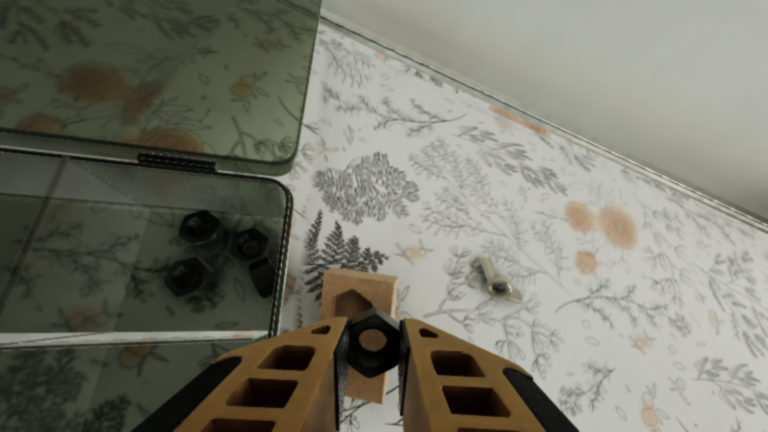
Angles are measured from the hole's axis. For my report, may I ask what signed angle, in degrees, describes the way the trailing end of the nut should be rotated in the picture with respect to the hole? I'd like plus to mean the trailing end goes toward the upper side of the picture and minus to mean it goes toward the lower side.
-5°

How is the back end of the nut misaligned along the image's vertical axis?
Tilted up

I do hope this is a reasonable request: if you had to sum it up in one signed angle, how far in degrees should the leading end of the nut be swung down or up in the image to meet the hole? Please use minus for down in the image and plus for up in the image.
+5°

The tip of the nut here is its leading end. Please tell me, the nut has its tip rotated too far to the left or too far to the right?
Too far to the left.

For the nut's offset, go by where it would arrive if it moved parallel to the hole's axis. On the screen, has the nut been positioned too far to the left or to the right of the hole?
It has been positioned too far to the right.

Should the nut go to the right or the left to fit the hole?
It should go to the left.

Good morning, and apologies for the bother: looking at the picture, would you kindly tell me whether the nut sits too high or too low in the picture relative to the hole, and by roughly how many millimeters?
Too high, by 1.6 mm

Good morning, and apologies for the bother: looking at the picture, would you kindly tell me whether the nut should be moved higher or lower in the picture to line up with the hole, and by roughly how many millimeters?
Lower, by 1.6 mm

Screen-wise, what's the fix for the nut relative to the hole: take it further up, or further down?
Take it further down on the screen.
